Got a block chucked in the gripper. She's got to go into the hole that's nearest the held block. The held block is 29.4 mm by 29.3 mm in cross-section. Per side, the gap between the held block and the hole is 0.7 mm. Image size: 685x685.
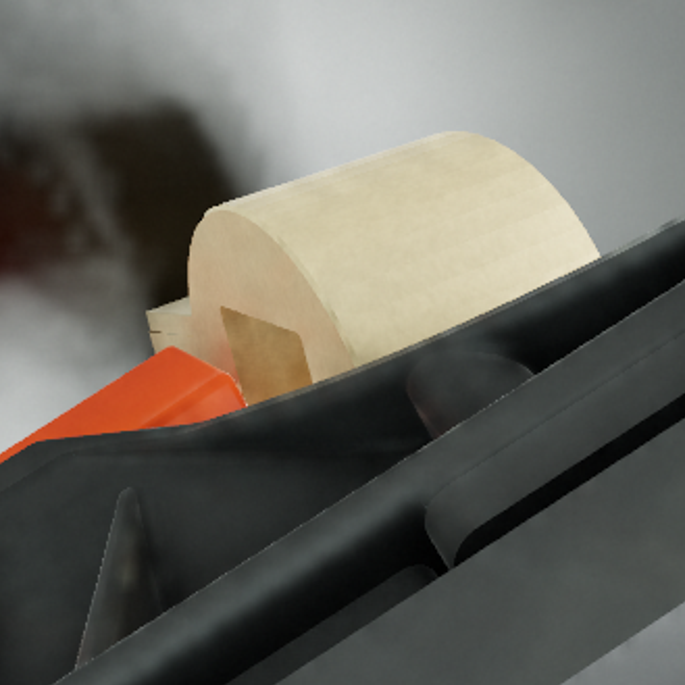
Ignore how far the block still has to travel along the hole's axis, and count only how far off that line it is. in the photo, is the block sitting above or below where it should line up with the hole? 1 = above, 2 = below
2
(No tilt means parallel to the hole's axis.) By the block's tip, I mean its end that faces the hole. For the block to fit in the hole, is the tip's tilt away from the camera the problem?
No
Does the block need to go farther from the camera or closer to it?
Closer to the camera, by 8.8 mm.
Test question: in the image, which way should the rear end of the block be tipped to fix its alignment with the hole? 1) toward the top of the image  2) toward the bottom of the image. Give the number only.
1
